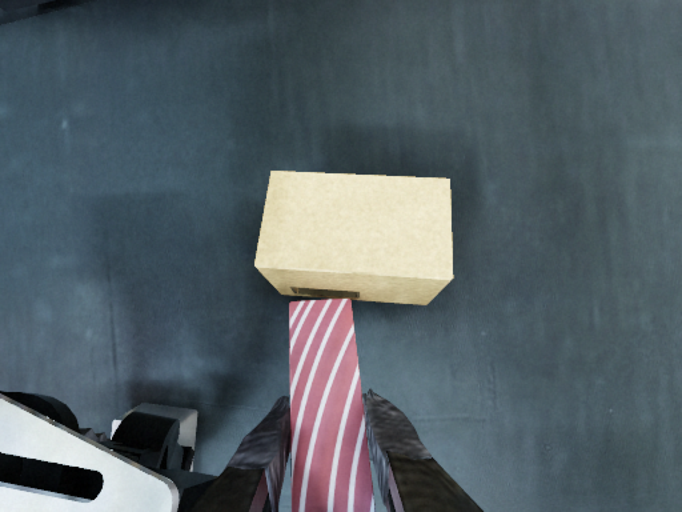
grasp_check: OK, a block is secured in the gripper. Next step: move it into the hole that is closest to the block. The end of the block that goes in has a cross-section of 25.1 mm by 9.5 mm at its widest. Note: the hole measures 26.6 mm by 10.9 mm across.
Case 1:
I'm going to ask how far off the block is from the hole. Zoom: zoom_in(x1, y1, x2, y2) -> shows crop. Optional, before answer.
zoom_in(130, 192, 450, 512)
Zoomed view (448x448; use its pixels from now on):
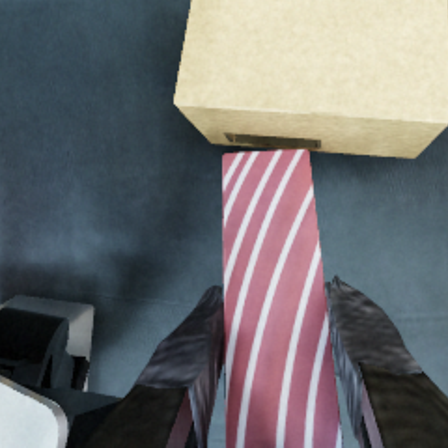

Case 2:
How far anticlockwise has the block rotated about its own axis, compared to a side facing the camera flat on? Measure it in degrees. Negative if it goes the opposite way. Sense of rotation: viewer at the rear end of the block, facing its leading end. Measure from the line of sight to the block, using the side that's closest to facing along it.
-0.4

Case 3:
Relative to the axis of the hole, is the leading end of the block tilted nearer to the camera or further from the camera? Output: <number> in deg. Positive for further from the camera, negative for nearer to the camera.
16.5

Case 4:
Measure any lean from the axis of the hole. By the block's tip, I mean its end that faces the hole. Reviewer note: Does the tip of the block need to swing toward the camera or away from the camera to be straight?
The tip needs to swing 16.5° toward the camera.

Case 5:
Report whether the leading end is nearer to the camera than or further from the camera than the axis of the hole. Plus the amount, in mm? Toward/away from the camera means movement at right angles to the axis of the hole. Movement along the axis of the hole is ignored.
Can't tell exactly from this view: somewhere between 9 mm nearer and 3 mm further. A closer look or another angle would help.

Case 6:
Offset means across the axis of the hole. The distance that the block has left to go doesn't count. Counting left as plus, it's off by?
2 mm

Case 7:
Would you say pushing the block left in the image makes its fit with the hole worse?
Yes

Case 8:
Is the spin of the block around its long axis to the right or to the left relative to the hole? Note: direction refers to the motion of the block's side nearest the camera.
Right

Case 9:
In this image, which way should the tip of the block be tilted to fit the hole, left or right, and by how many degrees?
Right, 8.8 degrees

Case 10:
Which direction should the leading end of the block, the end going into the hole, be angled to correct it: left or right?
right

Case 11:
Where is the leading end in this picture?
(265, 156)

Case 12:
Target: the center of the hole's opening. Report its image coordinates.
(273, 140)

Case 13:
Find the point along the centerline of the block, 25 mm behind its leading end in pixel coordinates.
(271, 240)

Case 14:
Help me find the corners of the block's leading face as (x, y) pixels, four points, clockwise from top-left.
(222, 152), (308, 146), (306, 161), (225, 166)

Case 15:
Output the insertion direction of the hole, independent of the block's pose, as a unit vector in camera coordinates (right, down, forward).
[0.08, -0.94, 0.33]

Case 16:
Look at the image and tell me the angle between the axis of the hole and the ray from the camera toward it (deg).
77.0 degrees

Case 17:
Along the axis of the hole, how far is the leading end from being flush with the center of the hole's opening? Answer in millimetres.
6 mm

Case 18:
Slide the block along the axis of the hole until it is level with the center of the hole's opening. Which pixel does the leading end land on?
(267, 138)
